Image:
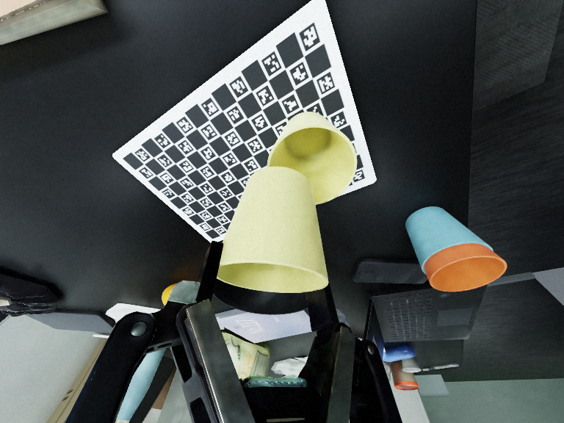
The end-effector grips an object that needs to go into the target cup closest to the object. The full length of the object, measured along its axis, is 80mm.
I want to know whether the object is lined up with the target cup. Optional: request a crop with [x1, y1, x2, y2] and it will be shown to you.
[110, 50, 350, 290]
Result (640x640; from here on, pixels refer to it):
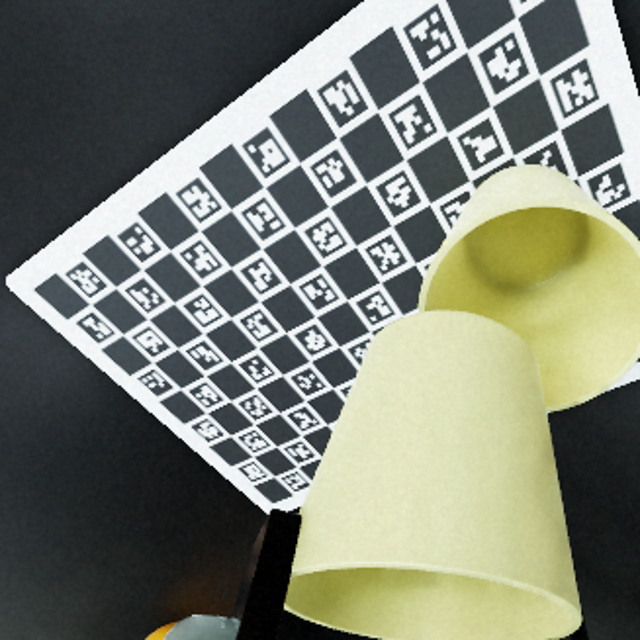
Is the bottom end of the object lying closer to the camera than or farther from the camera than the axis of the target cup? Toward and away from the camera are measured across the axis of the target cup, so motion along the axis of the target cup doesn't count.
farther
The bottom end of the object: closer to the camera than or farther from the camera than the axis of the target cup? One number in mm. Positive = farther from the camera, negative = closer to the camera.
13
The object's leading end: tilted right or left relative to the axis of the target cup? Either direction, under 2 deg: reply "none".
right
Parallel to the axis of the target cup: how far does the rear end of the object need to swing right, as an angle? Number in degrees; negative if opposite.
3
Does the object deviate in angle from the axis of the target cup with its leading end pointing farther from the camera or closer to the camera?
closer
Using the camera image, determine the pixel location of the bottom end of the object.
[452, 370]
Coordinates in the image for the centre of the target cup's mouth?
[535, 321]
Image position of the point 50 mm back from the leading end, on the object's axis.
[437, 506]
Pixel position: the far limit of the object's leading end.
[458, 418]
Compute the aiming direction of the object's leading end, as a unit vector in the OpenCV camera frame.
[0.08, -0.84, 0.54]
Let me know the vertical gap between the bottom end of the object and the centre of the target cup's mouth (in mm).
9 mm
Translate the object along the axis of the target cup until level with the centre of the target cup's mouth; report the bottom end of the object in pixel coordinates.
[454, 355]
